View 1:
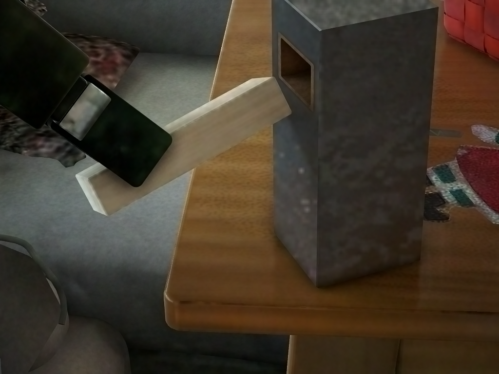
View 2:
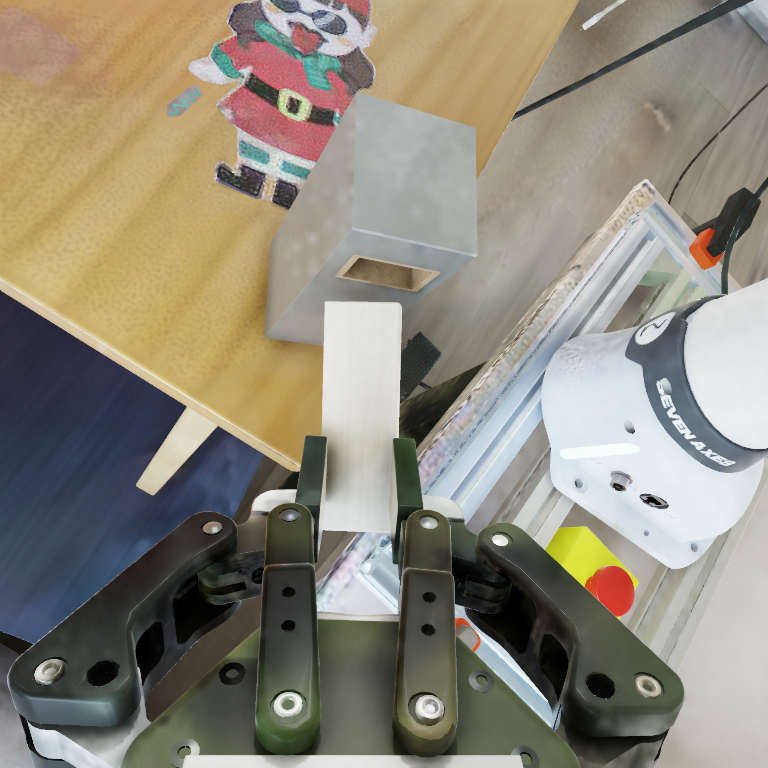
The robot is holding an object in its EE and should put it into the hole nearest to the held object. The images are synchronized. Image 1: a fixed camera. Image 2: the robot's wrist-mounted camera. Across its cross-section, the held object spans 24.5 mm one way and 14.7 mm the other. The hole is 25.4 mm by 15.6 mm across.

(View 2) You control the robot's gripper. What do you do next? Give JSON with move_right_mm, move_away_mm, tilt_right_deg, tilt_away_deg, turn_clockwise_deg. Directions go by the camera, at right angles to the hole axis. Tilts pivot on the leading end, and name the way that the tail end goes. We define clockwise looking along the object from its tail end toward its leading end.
{"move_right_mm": 7.2, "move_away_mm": -7.7, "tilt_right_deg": 0, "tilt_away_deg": -16, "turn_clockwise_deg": 27}
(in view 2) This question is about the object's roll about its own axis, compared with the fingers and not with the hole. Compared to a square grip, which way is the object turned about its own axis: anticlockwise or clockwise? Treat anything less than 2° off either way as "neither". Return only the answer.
anticlockwise
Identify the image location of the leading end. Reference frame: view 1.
(272, 95)
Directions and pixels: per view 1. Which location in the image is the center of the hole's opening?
(295, 71)
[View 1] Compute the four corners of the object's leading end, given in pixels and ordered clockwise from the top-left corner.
(252, 77), (274, 75), (293, 113), (270, 113)
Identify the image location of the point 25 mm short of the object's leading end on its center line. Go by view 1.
(213, 127)
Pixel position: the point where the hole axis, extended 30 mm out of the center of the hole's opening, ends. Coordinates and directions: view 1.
(216, 87)
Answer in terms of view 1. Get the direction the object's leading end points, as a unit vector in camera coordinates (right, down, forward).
[0.84, -0.48, 0.25]
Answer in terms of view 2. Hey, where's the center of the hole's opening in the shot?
(387, 274)
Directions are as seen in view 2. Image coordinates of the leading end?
(364, 303)
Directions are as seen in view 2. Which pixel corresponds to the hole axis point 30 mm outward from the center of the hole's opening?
(385, 362)
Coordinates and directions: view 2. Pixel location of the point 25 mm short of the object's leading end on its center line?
(362, 378)
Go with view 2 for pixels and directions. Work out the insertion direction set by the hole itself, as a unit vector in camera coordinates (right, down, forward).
[0.02, -0.97, 0.25]
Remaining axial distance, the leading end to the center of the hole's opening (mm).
7.4 mm
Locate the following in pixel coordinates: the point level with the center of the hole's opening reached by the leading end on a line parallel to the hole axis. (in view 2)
(365, 283)
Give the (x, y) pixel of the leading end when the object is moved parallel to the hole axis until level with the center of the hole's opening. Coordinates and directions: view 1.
(291, 91)
